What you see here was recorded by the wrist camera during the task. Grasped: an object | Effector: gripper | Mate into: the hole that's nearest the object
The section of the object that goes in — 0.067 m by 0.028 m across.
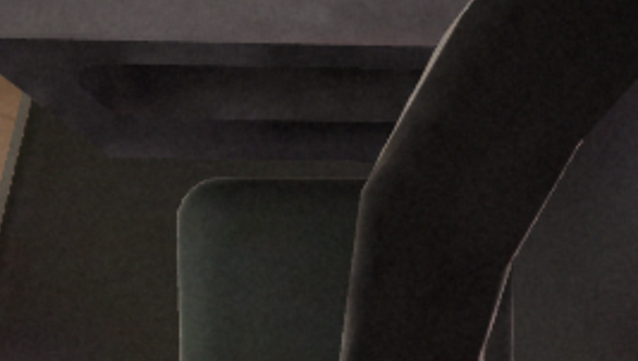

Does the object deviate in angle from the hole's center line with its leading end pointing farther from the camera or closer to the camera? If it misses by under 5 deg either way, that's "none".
none
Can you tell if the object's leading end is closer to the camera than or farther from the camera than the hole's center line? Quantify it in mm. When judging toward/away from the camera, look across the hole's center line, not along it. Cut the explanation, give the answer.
farther, 10.2 mm
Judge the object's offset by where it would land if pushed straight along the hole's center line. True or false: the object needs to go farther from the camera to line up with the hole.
False
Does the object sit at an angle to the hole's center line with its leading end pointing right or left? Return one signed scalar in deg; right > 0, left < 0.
0
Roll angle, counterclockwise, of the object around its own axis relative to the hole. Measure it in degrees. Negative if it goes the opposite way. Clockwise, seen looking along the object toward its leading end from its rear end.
1
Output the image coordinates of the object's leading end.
[346, 182]
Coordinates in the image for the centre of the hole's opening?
[276, 96]
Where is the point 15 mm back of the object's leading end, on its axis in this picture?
[346, 256]
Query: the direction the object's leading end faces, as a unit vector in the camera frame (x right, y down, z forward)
[0.00, -1.00, -0.08]
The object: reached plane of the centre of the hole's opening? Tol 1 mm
no
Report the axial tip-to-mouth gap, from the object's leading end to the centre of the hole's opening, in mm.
13.7 mm
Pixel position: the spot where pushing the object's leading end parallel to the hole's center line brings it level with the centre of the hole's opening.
[346, 114]
